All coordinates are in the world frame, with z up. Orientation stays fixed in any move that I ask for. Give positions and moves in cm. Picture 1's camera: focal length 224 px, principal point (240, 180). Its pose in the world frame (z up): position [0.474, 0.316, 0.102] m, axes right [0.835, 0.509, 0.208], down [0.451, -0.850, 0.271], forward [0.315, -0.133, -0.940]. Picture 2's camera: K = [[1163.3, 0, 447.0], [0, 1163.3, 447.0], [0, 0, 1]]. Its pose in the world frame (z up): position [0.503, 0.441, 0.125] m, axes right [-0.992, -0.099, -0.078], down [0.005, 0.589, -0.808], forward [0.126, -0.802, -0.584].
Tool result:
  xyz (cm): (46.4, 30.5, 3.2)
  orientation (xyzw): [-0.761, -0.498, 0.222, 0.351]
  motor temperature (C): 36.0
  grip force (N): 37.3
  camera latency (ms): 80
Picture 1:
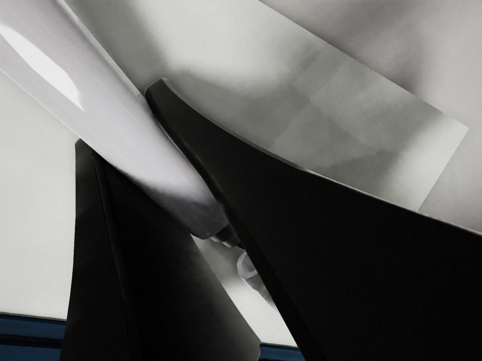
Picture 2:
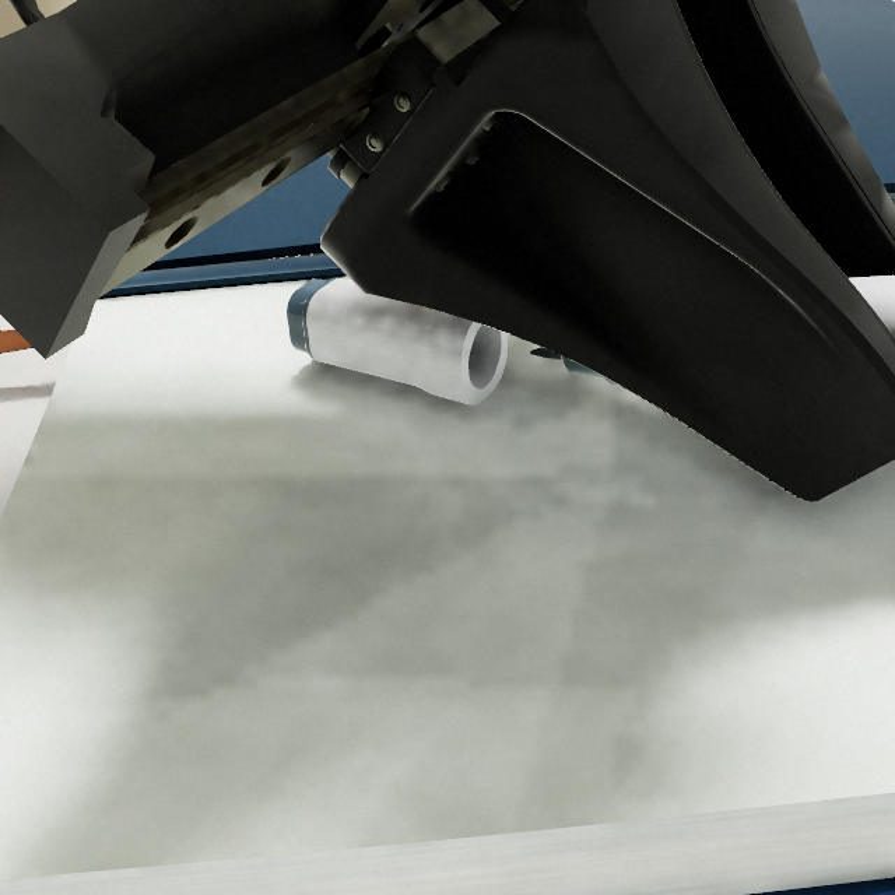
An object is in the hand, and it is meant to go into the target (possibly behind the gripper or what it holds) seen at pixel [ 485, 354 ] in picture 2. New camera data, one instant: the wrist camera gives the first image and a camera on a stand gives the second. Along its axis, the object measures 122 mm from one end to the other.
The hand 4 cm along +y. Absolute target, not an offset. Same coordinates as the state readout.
(46.4, 34.5, 3.2)
